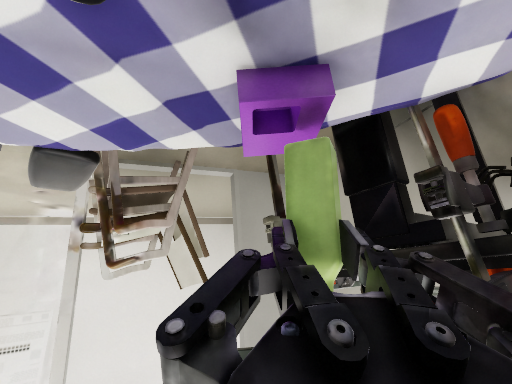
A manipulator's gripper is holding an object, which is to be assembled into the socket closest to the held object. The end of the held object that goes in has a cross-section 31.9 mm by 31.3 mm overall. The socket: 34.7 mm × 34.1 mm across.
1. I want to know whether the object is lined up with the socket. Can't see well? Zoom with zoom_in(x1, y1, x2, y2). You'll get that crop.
zoom_in(180, 60, 430, 310)
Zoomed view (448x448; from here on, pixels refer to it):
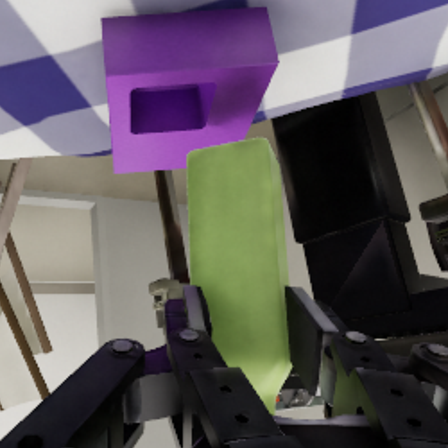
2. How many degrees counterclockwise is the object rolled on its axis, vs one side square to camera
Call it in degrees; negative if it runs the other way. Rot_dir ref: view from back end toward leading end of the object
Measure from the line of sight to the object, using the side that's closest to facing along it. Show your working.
Across its leading end, its midline runs from (197, 162) to (272, 148)
Square to the camera, that would run from (196, 159) to (273, 152)
So it's rolled about 12° counterclockwise
=> 12
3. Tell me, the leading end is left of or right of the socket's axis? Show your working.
Leading end at (233, 155), socket at (170, 110)
Gap along the axis ≈ 24.2 mm
Pushed straight in, it lands at (224, 105)
Its miss has a component of 54.7 px right
Scale that way ≈ 2.4 px/mm
Offset = 54.7 / 2.4 = 22.8 mm
=> Right
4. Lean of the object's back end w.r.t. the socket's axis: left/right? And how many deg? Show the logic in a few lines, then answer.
Leading end at (233, 155)
50 mm back along its center line: (241, 278)
If it were straight, that would be at (255, 275)
The difference has a component of 13.5 px left
At about 2.72 px/mm, that's 13.5 / 2.72 = 5.0 mm
Its back end leans asin(5.0 / 50) = 6° that way, so its leading end points right
=> Left, 6°
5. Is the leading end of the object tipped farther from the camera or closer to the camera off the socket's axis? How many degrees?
Closer, 4°
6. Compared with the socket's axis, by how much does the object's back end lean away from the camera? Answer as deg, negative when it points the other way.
4
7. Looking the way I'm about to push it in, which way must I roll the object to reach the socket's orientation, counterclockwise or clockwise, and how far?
Clockwise, 27°.
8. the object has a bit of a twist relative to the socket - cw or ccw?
ccw
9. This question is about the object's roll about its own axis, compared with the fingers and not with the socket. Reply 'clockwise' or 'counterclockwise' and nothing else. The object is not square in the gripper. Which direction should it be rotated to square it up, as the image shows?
clockwise
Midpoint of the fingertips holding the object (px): (238, 310)
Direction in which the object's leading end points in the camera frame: [-0.01, -0.98, 0.22]
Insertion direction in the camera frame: [-0.09, -0.95, 0.31]
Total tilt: 7°
